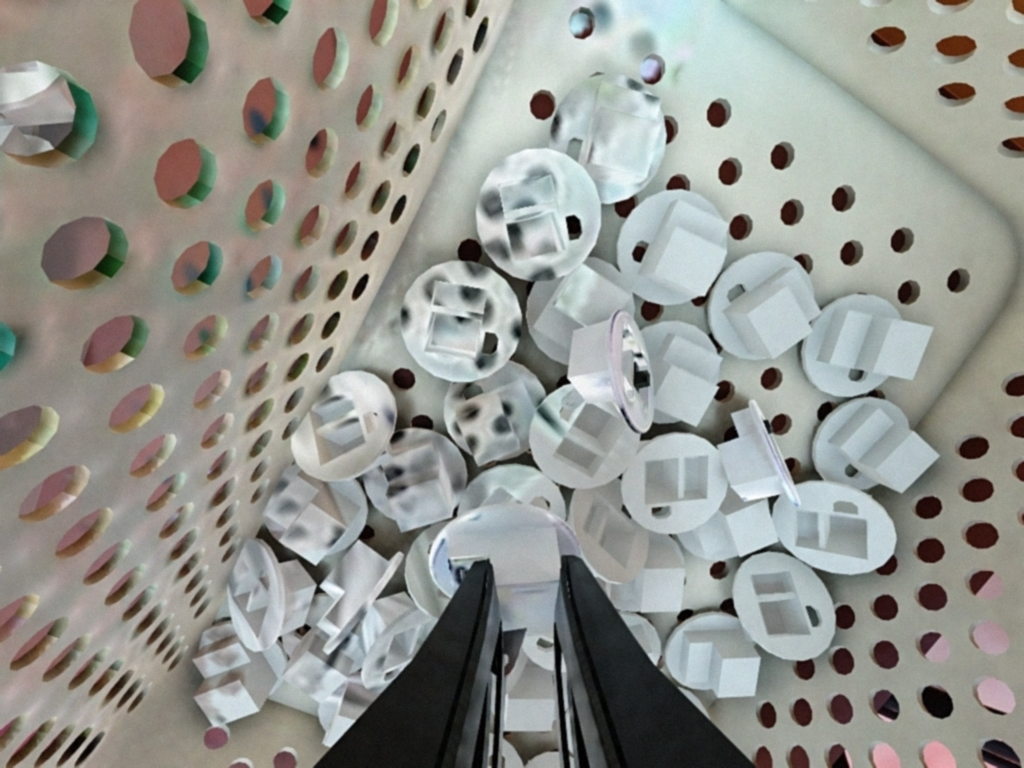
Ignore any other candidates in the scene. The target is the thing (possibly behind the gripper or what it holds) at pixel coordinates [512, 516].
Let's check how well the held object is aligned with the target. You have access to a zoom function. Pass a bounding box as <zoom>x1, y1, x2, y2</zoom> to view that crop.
<zoom>270, 348, 690, 768</zoom>
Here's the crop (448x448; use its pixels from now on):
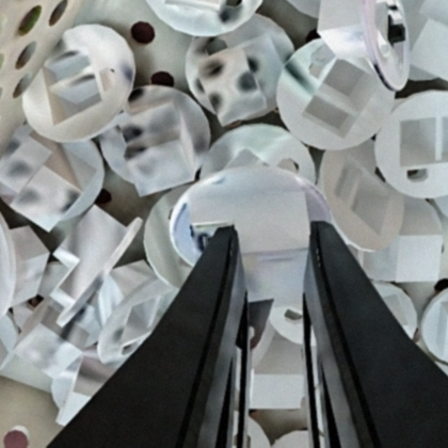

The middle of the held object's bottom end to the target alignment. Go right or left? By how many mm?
Right, 2.8 mm

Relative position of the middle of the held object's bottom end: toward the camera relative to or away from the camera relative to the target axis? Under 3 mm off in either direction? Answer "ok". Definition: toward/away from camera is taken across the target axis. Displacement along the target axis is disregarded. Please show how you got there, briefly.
Leading end at [250, 219], target at [258, 179]
Gap along the axis ≈ 34.9 mm
Pushed straight on, it lands at [245, 147]
Its miss has a component of 34.1 px toward the camera
Scale that way ≈ 3.21 px/mm
Offset = 34.1 / 3.21 = 10.6 mm
Answer: Toward

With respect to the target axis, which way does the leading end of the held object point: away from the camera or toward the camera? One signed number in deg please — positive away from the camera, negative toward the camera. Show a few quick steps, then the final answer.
If it were straight, the held object would be seen about 34° from end-on
It's seen about 49° from end-on
Its back end leans 49 - 34 = 15° away from the camera, so its leading end points toward the camera
Answer: -15

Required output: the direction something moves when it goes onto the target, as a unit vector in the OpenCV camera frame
[-0.06, -0.22, 0.97]

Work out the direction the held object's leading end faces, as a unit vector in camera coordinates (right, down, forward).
[-0.07, -0.48, 0.88]

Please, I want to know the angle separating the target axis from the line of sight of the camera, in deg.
29 degrees

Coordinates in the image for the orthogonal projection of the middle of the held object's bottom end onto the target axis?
[267, 261]
